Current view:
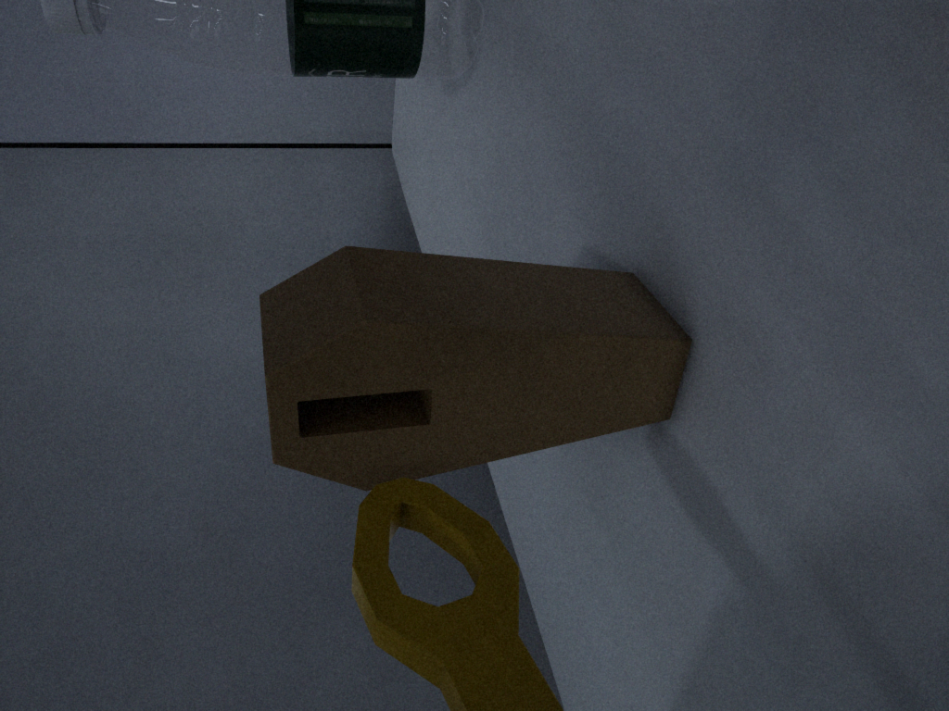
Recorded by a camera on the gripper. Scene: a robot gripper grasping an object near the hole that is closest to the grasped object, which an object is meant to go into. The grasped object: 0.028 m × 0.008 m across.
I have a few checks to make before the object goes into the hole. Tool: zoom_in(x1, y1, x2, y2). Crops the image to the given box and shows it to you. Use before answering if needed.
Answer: zoom_in(240, 271, 680, 711)
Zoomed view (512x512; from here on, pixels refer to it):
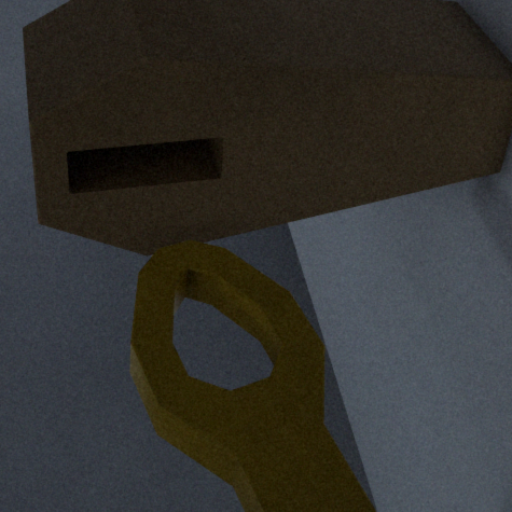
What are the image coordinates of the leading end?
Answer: (173, 259)
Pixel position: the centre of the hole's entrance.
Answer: (147, 165)
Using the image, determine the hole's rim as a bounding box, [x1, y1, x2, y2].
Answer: [66, 137, 223, 194]
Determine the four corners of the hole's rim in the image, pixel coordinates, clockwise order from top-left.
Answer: (66, 151), (223, 137), (221, 178), (69, 194)
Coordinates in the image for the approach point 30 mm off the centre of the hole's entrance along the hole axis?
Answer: (172, 273)
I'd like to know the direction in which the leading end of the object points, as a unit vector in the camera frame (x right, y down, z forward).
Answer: [-0.45, -0.57, 0.69]
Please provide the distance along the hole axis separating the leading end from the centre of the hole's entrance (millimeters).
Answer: 25
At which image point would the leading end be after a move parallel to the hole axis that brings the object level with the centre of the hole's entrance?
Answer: (152, 170)
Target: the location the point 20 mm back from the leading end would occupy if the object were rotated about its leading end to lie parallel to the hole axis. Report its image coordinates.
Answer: (194, 346)
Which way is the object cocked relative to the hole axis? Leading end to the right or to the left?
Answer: Left
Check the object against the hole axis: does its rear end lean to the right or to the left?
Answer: Right
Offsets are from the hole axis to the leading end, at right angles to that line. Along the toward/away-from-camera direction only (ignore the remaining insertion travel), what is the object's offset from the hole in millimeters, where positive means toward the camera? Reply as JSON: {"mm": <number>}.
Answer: {"mm": -2}
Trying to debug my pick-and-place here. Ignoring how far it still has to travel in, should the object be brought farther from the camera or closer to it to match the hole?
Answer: Closer
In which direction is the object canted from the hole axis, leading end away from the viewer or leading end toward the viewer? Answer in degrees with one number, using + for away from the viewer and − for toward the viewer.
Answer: -5
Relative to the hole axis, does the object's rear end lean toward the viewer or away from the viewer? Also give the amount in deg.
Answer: 5° away
